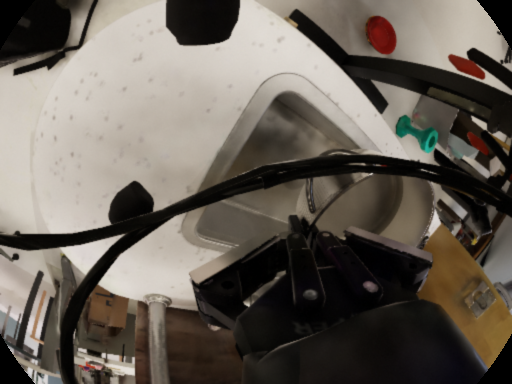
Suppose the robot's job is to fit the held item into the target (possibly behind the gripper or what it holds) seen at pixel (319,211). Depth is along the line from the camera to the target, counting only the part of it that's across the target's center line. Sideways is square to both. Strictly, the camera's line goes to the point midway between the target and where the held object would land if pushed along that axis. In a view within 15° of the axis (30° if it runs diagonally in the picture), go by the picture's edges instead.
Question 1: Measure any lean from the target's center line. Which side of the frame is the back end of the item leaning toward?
Left

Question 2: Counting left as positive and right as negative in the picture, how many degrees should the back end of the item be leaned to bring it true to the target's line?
-5.4°

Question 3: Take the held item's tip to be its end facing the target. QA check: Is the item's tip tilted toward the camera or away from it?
The tip is tilted 12.4° away from the camera.

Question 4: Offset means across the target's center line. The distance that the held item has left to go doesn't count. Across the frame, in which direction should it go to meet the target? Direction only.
left
